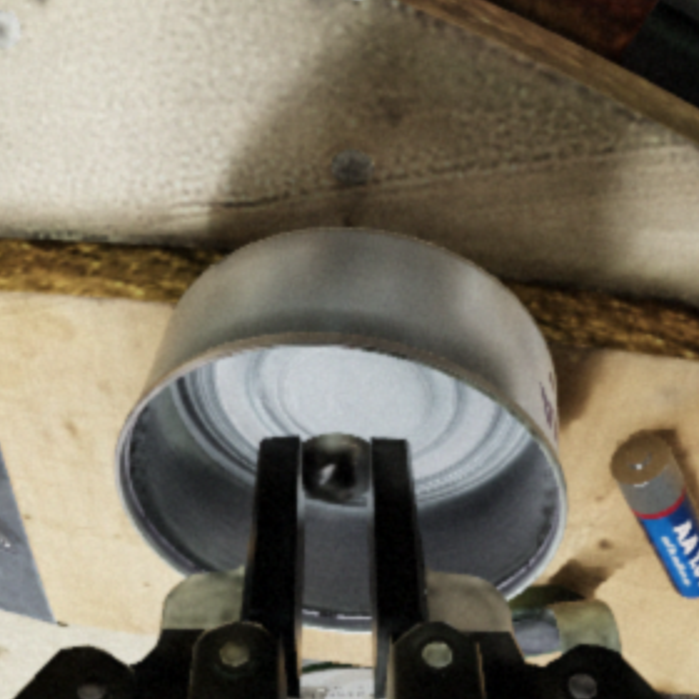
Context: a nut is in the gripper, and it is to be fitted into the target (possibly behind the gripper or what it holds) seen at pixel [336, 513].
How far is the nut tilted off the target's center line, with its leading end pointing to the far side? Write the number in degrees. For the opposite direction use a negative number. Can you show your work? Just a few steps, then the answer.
If it were straight, the nut would be seen about 50° from end-on
It's seen about 48° from end-on
Its rear end leans 50 - 48 = 2° to the near side, so its leading end points to the far side
=> +2

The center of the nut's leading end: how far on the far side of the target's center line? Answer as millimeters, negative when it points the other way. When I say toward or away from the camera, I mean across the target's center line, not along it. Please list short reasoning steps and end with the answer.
Leading end at [336, 461], target at [336, 513]
Gap along the axis ≈ 5.1 mm
Pushed straight in, it lands at [339, 439]
Its miss has a component of 73.3 px to the near side
Scale that way ≈ 3.52 px/mm
Offset = 73.3 / 3.52 = 20.8 mm
=> -20.8

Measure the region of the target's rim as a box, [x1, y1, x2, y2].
[120, 348, 558, 627]

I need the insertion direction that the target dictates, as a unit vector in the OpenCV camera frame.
[0.09, -0.78, 0.62]

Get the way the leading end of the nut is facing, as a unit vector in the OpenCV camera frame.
[-0.03, -0.77, 0.64]

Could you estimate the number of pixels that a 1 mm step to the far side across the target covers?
3.2
